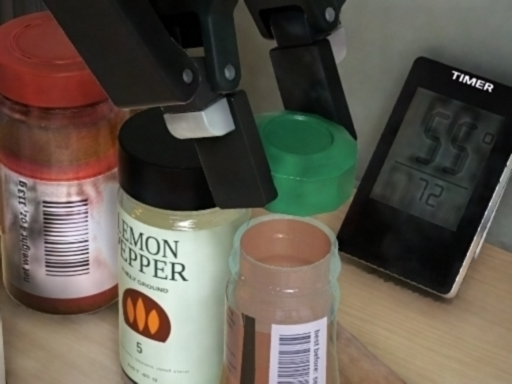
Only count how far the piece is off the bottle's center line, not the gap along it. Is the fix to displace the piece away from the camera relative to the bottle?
Yes
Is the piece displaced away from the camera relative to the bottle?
No
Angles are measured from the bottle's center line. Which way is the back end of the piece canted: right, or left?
It's canted right.
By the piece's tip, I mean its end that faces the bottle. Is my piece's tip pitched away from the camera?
Yes.
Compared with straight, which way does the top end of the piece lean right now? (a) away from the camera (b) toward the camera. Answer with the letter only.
b
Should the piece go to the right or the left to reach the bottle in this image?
The left
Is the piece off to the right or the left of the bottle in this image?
The right
